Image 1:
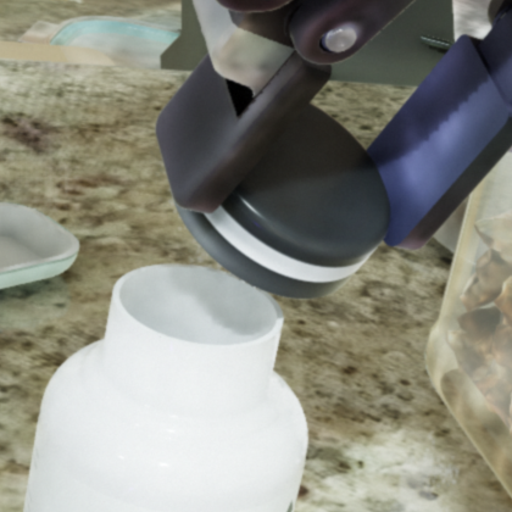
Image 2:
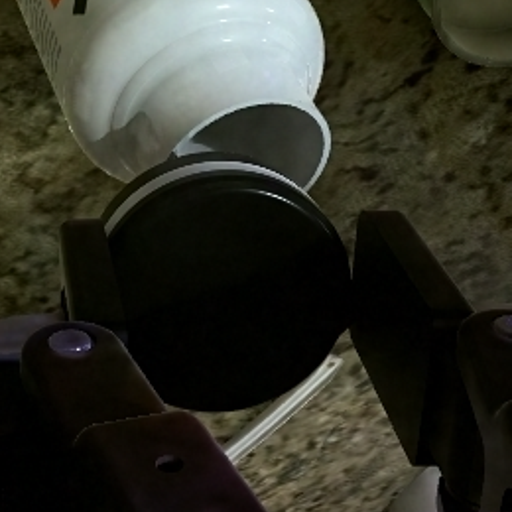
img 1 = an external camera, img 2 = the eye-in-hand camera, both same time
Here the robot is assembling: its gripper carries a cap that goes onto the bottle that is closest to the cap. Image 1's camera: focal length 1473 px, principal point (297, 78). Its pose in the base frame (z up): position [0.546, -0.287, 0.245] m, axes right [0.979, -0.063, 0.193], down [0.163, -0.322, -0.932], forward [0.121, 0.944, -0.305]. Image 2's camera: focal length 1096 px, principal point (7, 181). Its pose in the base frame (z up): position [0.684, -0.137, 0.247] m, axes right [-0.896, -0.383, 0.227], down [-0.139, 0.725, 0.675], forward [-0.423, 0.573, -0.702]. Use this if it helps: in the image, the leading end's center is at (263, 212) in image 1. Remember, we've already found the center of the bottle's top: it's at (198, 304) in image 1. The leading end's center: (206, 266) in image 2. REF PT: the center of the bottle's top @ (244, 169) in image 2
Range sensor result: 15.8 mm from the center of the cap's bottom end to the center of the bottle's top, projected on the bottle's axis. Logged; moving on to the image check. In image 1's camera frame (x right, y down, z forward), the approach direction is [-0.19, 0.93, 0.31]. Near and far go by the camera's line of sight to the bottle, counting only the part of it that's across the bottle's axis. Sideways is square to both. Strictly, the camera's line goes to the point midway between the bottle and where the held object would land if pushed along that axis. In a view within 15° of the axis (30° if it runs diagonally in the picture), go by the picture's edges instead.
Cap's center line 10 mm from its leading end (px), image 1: (290, 178)
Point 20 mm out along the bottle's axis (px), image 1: (217, 204)
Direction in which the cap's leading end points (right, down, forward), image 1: [-0.51, 0.67, 0.53]
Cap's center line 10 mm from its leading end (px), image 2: (219, 291)
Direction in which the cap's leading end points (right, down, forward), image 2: [-0.03, -0.32, 0.95]
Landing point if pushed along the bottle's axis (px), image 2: (174, 200)
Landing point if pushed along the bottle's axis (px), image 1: (247, 287)
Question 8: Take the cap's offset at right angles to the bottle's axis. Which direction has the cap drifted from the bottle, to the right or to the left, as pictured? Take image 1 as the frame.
It has drifted to the right.
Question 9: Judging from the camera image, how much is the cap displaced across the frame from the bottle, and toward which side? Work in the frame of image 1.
8.4 mm toward the right
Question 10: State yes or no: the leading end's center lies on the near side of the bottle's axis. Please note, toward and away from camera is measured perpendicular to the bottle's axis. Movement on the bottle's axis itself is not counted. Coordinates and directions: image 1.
No
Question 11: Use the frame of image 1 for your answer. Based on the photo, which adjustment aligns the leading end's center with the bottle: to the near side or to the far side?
Near side
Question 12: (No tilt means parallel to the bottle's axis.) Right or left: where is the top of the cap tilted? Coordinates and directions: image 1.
right
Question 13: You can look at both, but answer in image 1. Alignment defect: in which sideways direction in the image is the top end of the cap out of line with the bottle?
Right
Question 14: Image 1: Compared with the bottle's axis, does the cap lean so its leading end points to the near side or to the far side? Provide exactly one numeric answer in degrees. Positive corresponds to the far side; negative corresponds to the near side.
18
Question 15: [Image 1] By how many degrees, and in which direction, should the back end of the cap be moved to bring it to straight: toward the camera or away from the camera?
18°, away from the camera
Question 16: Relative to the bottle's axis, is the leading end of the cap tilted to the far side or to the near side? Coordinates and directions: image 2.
Far side
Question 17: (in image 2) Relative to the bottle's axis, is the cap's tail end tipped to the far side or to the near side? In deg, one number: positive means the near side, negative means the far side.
27
